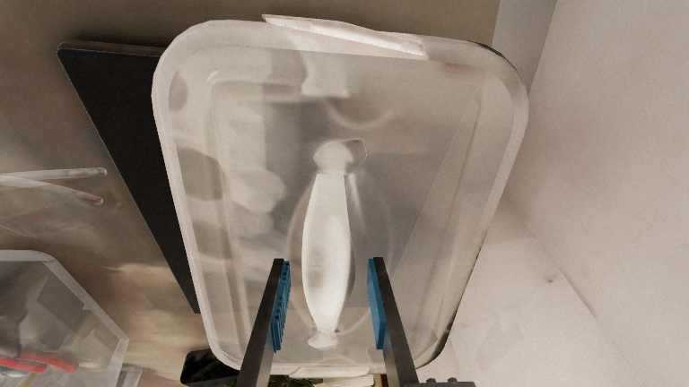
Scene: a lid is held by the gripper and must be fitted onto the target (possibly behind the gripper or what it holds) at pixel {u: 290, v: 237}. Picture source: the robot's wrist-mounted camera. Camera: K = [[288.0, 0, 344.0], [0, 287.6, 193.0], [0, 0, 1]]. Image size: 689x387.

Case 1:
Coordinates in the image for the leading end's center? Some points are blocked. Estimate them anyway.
(335, 251)

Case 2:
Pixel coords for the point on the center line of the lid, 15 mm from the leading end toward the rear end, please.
(336, 267)

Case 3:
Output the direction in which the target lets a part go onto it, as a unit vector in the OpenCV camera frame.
[-0.10, -0.69, 0.72]

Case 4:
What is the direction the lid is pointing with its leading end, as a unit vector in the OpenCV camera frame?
[-0.04, -0.48, 0.88]

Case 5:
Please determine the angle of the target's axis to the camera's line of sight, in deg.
52°

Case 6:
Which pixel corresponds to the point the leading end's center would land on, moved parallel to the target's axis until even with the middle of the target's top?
(332, 210)

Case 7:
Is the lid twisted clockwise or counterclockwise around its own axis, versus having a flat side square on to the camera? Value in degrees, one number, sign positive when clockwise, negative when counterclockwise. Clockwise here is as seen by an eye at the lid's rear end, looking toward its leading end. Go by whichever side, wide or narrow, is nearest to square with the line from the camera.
4

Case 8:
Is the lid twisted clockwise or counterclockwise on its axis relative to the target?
Counterclockwise

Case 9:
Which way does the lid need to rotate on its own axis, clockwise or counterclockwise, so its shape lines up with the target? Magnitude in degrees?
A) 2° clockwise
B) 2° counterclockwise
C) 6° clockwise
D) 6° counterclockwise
A

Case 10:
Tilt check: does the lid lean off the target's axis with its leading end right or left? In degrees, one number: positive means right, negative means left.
4

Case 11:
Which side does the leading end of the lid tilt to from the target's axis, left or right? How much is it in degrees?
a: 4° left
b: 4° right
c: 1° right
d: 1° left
b

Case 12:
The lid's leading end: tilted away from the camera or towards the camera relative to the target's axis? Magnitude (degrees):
Away, 15°

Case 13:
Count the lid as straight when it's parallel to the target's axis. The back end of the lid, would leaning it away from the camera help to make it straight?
Yes

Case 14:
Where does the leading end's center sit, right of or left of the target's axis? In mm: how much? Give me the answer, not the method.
Right, 32.8 mm

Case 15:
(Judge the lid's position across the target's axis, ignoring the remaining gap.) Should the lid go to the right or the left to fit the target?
It should go to the left.

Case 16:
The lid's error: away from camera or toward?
Toward the camera.

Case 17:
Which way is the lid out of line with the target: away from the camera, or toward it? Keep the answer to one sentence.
It is out of line toward the camera.
